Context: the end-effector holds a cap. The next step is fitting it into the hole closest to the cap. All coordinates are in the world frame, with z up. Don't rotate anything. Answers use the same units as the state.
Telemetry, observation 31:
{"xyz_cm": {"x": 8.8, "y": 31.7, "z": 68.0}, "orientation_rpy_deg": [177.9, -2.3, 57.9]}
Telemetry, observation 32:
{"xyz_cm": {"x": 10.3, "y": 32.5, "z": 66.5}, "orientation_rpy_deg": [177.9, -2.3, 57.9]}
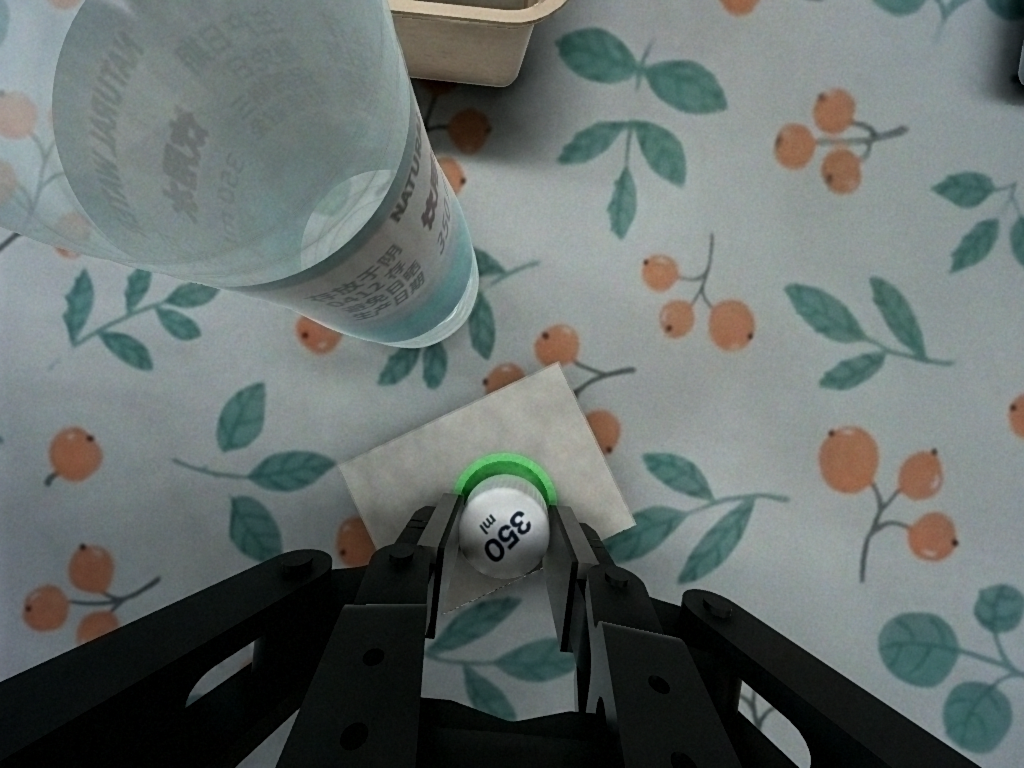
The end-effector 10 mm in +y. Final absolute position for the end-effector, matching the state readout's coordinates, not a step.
{"x": 10.3, "y": 33.5, "z": 66.5}
